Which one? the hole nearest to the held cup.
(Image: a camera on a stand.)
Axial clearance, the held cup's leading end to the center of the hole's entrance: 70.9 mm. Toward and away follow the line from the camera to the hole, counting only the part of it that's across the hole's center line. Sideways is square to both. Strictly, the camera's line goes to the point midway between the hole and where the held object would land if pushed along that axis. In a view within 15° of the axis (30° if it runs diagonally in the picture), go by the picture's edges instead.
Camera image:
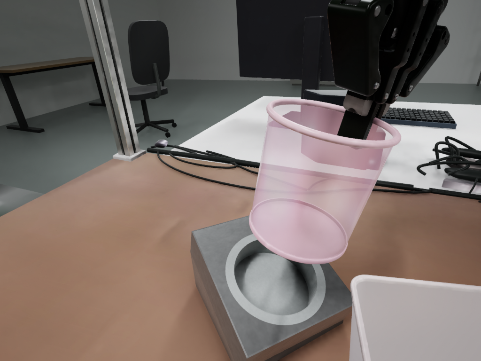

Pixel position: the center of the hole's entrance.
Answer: [275, 272]
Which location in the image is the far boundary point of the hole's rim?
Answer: [288, 242]
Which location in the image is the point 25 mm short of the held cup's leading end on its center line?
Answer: [304, 203]
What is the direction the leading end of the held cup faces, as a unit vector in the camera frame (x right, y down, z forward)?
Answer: [-0.16, 0.87, 0.48]
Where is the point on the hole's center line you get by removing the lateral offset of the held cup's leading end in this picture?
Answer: [294, 227]
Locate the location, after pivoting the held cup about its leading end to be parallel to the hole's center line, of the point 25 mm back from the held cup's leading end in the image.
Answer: [305, 208]
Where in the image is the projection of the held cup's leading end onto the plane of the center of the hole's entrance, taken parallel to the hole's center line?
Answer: [277, 273]
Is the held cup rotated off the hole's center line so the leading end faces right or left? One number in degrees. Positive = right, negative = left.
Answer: 5
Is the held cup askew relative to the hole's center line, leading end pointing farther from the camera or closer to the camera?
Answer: Closer
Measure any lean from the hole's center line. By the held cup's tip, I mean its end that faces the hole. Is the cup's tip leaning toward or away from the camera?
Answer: It's leaning toward the camera.
